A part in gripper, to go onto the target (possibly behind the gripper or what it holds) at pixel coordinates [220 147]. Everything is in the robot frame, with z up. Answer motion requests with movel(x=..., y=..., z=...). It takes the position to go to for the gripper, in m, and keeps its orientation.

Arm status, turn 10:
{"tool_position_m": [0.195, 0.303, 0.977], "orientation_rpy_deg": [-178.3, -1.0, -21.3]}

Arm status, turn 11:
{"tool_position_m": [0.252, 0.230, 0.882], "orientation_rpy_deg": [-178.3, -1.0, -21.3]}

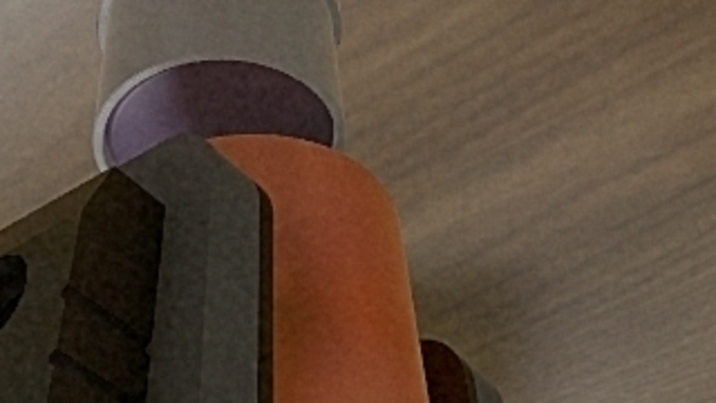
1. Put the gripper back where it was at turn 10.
movel(x=0.195, y=0.303, z=0.977)
